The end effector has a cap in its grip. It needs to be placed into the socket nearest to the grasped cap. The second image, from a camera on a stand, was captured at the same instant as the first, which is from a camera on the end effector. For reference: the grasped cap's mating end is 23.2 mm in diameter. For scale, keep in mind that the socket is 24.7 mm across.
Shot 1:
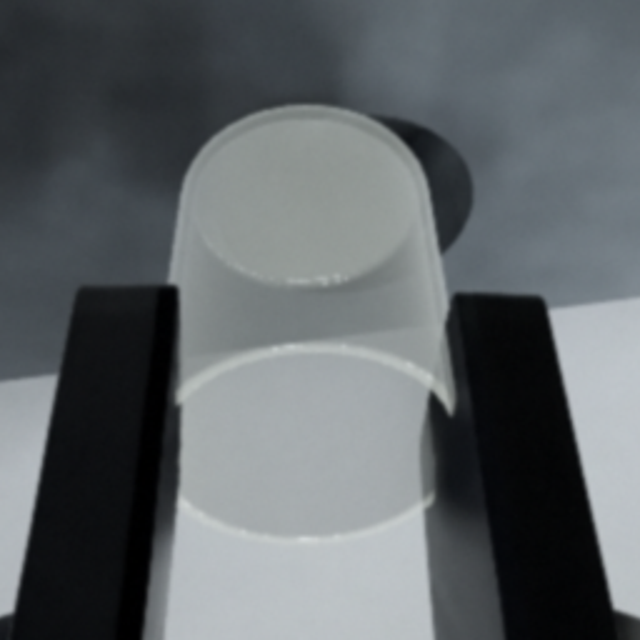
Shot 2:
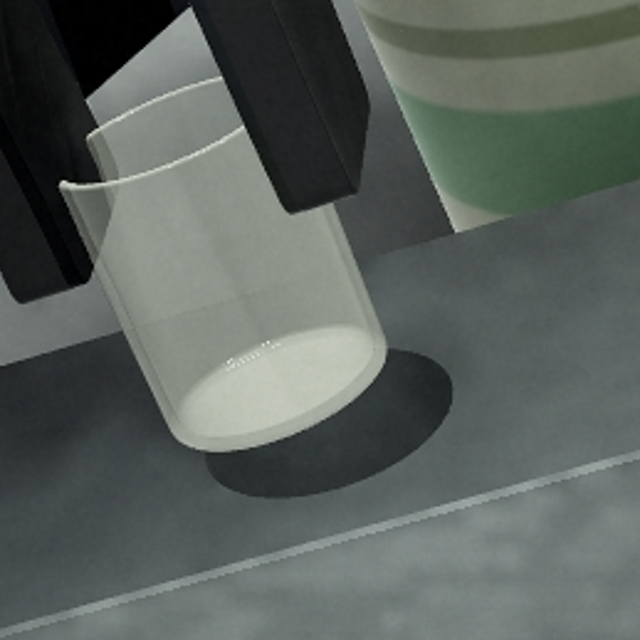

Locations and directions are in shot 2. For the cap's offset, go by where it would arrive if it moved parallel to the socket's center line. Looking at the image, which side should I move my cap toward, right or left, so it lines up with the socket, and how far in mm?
Right, 3 mm
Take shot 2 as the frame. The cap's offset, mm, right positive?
-3 mm
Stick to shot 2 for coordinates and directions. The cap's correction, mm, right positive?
3 mm
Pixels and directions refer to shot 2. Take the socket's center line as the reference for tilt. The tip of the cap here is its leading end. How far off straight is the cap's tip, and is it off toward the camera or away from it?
6°, toward the camera
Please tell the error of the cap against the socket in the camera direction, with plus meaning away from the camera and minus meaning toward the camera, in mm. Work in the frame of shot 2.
+5 mm
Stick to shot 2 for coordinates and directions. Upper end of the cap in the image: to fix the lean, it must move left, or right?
right
